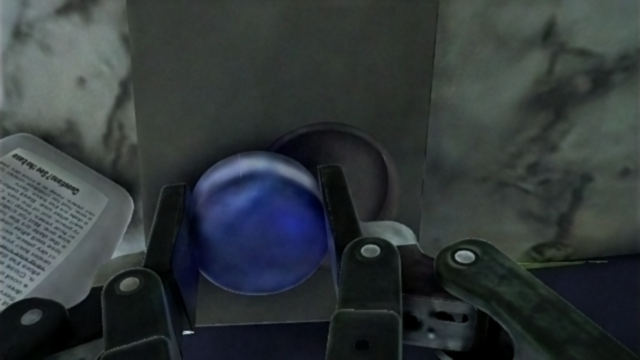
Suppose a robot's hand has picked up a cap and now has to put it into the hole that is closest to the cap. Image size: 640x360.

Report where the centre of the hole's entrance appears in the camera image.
[324, 199]

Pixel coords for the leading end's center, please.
[257, 209]

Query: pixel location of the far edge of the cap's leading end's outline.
[269, 260]

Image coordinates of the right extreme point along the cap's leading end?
[323, 198]

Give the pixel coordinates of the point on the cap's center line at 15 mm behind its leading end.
[258, 241]

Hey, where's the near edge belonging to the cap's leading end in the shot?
[243, 151]

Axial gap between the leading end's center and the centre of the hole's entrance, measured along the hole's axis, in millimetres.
7 mm

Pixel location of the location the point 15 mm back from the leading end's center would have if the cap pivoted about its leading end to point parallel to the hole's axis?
[258, 230]

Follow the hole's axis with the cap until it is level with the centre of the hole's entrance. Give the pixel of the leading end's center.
[256, 201]

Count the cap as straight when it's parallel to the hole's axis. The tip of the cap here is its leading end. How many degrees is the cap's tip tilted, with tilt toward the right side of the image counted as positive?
2.5°

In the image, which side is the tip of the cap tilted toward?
Right

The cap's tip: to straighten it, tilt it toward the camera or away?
Away, by 12.2°.

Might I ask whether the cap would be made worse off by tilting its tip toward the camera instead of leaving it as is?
Yes

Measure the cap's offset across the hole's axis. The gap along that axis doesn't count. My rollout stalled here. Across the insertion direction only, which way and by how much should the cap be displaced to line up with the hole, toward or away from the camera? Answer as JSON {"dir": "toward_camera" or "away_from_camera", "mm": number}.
{"dir": "away_from_camera", "mm": 4}
